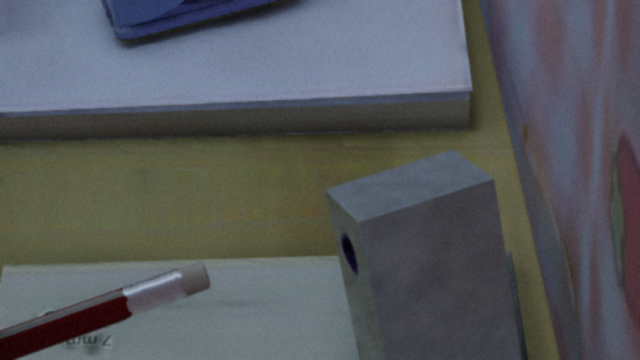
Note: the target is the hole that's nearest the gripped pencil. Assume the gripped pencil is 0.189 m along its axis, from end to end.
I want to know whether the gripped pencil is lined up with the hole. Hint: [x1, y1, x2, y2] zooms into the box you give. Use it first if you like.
[60, 10, 410, 360]
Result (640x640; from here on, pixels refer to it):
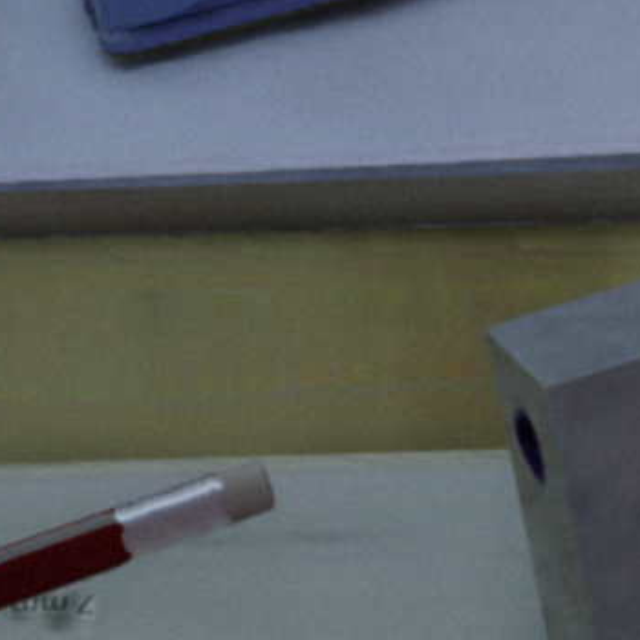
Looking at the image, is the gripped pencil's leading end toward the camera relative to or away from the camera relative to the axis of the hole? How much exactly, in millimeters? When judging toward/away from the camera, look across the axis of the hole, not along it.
toward, 7 mm
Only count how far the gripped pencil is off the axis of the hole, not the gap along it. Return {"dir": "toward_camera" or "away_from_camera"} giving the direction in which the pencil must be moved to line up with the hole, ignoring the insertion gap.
{"dir": "away_from_camera"}
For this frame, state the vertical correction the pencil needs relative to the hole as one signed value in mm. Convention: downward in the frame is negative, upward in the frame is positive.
-6 mm
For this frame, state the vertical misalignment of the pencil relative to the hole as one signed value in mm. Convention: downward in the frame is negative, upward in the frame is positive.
+6 mm
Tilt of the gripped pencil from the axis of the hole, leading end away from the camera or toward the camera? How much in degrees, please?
toward, 1°
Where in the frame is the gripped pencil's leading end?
(267, 481)
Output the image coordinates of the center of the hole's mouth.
(529, 444)
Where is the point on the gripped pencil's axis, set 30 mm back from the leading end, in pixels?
(33, 564)
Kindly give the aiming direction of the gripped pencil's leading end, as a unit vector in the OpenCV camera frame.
[0.92, -0.32, 0.23]
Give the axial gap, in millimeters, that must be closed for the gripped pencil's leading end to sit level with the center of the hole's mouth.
35 mm
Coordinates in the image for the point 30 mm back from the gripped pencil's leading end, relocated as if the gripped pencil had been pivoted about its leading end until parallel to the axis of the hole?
(31, 557)
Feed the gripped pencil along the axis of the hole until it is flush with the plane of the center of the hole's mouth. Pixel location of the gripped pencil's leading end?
(527, 397)
